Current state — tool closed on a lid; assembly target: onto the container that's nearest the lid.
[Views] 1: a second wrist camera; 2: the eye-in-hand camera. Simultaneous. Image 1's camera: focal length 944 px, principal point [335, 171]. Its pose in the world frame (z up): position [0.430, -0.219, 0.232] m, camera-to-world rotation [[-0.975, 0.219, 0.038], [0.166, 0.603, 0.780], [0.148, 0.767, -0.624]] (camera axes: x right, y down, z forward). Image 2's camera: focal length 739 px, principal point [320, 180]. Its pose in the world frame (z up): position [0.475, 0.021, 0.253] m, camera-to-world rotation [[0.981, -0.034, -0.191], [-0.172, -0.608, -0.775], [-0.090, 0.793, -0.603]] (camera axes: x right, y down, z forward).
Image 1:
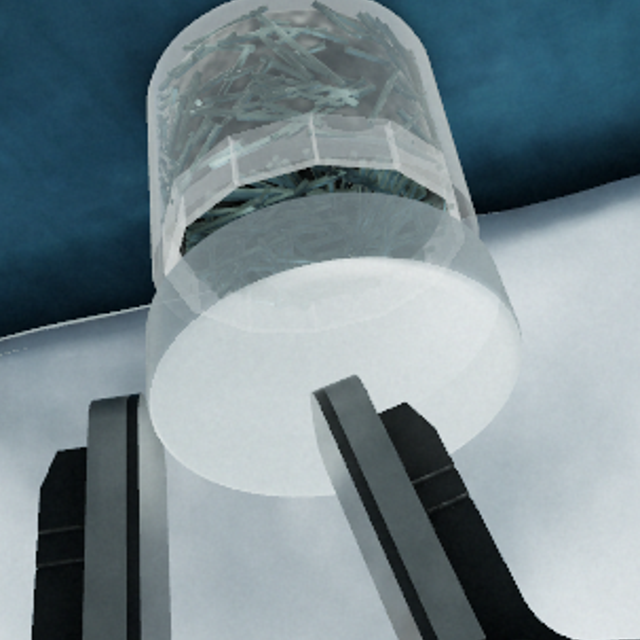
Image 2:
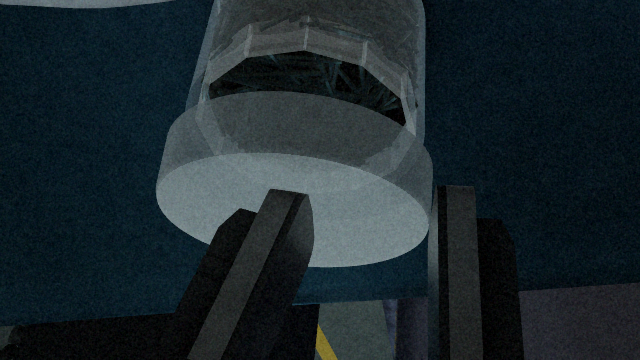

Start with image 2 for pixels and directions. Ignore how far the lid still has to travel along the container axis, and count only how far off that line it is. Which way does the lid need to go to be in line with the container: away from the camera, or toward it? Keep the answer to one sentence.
It needs to go away from the camera.

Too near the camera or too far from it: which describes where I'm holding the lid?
Too near the camera.

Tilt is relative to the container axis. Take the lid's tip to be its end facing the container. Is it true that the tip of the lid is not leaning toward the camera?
No

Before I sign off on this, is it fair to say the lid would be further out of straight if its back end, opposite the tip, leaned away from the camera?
Yes
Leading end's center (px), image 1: [327, 327]
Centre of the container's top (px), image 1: [317, 256]
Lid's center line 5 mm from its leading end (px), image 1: [332, 353]
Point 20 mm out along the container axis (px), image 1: [335, 370]
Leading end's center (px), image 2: [299, 165]
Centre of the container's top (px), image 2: [304, 128]
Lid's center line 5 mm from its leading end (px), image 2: [296, 187]
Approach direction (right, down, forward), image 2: [0.09, -0.79, 0.60]
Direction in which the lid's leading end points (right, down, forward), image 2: [0.10, -0.89, 0.45]
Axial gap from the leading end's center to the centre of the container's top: 11.8 mm
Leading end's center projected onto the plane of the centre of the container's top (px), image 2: [305, 122]
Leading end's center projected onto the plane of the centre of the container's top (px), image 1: [316, 262]

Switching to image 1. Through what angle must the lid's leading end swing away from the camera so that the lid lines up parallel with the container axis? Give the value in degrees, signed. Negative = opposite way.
-10

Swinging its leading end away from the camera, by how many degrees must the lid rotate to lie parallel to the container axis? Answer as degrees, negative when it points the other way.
-10

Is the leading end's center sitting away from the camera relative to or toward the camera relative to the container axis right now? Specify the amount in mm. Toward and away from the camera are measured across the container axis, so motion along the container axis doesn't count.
1.9 mm away

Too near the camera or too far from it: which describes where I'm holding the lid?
Too far from it.

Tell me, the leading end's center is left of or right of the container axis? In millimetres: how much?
0.2 mm left
